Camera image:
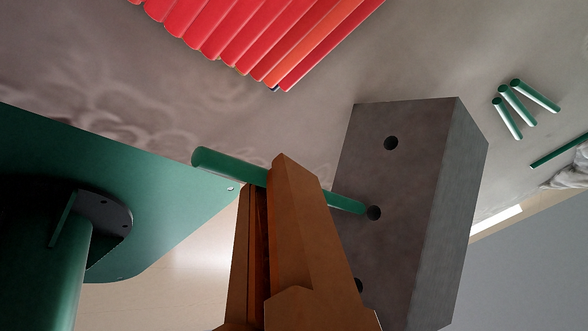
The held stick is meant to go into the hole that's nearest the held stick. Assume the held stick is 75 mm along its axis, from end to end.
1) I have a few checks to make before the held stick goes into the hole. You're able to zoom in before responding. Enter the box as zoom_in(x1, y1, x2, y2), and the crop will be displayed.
zoom_in(310, 160, 410, 260)
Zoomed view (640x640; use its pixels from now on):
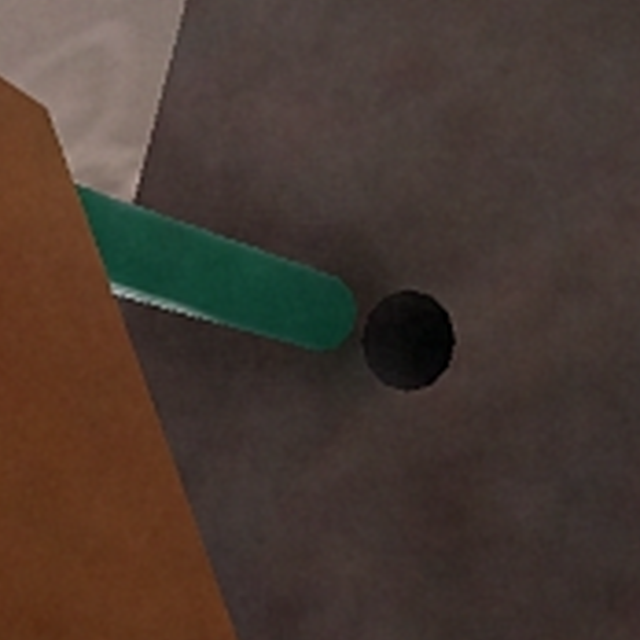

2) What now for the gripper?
Swing the held stick's tail end 4° away from the camera, pivoting on its leading end. Move the held stick 5.9 mm towards the camera. Then guide it straight in.
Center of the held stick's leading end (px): (323, 312)
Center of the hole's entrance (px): (407, 340)
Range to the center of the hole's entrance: 11.1 cm
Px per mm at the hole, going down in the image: 16.0
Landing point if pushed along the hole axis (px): (327, 314)
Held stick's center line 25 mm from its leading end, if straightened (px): (83, 248)
